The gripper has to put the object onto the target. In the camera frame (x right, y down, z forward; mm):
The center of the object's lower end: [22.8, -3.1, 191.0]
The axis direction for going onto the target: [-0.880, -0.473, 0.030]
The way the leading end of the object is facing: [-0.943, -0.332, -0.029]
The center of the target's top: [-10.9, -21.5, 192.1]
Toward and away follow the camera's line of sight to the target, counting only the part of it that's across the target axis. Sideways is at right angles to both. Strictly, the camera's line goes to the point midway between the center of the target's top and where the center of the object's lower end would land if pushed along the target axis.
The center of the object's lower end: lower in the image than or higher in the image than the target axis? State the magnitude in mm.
0.3 mm lower

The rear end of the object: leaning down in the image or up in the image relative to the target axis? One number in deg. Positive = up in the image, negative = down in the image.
8.6

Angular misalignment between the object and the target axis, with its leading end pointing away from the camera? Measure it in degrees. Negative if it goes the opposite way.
-4.1
